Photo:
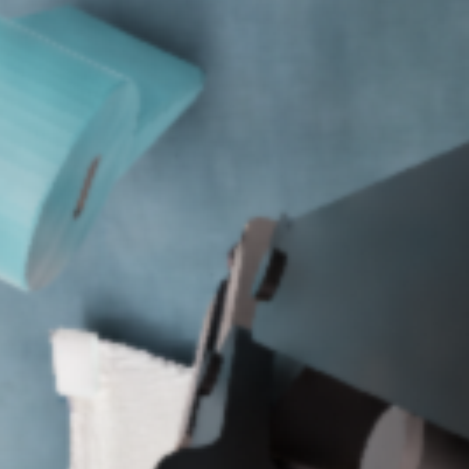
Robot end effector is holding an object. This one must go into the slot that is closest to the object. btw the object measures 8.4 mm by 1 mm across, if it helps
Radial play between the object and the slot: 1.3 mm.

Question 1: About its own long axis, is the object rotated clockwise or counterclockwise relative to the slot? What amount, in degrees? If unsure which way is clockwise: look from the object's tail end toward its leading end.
Unclear from this view: probably between 13 degrees clockwise and 20 degrees counterclockwise. A closer look or another angle would help.
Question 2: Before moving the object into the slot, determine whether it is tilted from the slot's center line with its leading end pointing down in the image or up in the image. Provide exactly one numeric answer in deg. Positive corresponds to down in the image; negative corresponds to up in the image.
+1
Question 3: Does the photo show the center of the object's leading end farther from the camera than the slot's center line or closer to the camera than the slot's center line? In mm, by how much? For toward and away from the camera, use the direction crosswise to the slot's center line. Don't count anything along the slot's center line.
Hard to tell from this view: somewhere between 0.0 mm and 11.0 mm farther. A closer look or another angle would help.
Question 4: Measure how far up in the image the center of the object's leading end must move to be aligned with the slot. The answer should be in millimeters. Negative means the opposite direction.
-1.1
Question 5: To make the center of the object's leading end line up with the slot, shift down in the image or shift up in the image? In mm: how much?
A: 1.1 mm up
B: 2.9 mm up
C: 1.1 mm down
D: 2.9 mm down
C
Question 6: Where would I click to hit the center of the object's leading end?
(229,251)
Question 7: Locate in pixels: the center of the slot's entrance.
(86,188)
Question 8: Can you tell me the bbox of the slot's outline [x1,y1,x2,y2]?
[72, 155, 100, 220]
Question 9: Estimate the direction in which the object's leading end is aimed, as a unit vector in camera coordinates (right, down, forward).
[-0.90, -0.43, 0.02]
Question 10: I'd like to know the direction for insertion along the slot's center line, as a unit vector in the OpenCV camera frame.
[-0.90, -0.44, 0.01]
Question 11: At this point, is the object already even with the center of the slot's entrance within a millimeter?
no
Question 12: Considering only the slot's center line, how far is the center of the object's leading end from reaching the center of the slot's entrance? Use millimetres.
25.2 mm
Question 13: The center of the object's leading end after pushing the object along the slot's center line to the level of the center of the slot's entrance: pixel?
(97,186)
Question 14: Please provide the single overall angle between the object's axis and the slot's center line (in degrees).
1 degree
